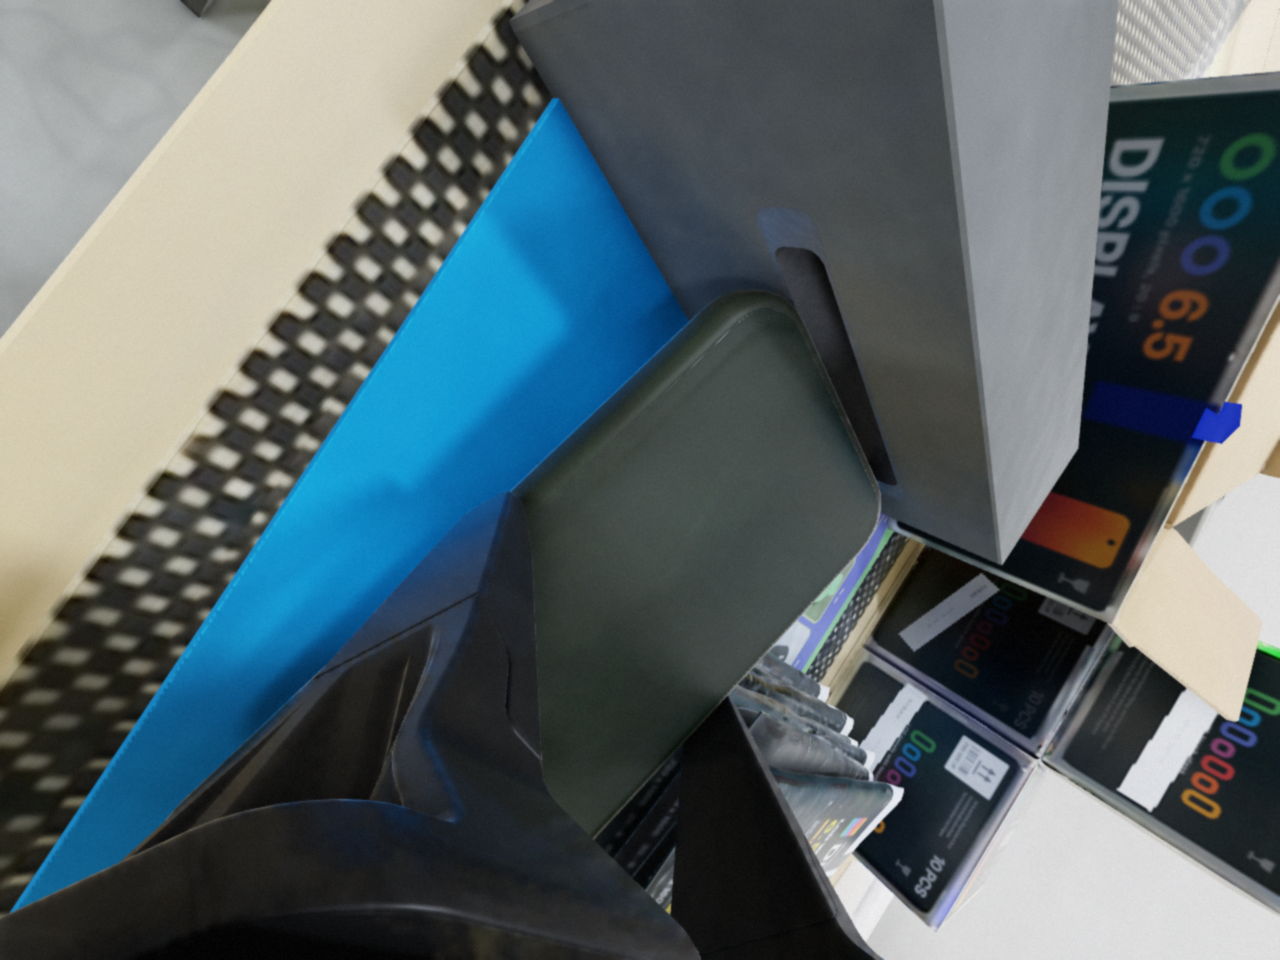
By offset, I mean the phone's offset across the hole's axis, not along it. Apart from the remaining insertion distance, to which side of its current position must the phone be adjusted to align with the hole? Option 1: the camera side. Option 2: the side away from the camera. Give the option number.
1

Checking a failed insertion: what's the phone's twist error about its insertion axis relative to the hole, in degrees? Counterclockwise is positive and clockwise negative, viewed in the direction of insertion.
9.5°

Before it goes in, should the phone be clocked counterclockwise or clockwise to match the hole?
clockwise

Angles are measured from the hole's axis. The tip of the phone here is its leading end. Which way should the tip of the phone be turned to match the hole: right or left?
Left
